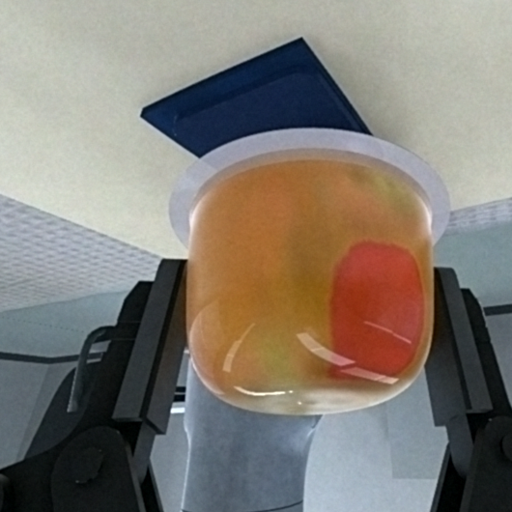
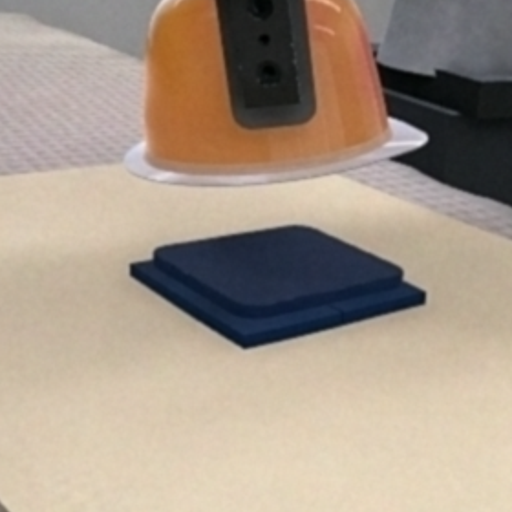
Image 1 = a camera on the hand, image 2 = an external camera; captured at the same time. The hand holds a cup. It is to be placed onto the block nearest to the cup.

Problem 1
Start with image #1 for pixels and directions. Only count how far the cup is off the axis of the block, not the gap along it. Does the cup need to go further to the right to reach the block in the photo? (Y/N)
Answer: N
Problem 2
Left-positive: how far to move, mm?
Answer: 10.7 mm
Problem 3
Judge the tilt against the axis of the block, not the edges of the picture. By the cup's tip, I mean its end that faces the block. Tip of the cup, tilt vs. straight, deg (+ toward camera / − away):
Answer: -8°
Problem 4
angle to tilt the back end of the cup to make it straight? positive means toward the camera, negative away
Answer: -8°
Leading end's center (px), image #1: [310, 230]
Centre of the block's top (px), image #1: [282, 149]
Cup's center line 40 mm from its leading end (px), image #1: [308, 365]
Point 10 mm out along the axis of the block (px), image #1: [281, 171]
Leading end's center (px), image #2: [277, 145]
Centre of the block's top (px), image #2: [278, 259]
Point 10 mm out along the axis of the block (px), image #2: [279, 228]
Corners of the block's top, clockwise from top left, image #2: [142, 248], [303, 221], [415, 271], [246, 308]
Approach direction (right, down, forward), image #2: [-0.07, 0.92, 0.38]
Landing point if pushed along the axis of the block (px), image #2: [274, 248]
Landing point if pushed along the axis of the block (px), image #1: [311, 148]
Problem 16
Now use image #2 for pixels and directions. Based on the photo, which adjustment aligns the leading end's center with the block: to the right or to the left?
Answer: Right
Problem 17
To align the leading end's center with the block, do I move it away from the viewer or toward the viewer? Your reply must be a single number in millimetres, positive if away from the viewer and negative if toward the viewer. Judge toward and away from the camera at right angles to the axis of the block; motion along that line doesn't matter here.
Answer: -10.6
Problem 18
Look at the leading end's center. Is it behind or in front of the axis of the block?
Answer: Behind
